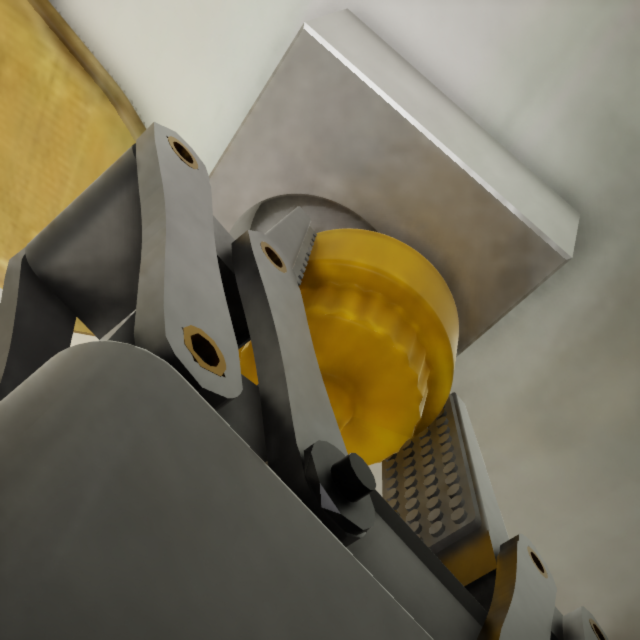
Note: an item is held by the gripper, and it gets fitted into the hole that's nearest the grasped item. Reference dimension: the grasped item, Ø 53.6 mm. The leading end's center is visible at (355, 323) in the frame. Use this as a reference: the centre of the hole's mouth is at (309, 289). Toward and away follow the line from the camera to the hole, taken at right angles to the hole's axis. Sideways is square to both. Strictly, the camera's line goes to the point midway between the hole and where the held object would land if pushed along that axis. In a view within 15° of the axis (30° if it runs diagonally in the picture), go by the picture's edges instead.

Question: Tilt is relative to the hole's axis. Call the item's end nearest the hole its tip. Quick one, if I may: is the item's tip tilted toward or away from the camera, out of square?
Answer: Away
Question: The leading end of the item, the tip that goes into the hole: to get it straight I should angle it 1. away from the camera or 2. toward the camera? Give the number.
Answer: 2
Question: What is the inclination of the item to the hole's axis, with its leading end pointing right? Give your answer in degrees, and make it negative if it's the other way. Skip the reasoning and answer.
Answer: -6
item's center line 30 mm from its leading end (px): (330, 386)
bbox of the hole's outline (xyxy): [221, 193, 405, 373]
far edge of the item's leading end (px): (303, 388)
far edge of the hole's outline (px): (265, 349)
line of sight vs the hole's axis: 35 degrees
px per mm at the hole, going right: 3.7
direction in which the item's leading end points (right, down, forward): [0.23, -0.47, 0.85]
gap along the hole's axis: 6.4 mm
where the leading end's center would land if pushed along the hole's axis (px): (362, 312)
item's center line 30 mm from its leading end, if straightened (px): (312, 386)
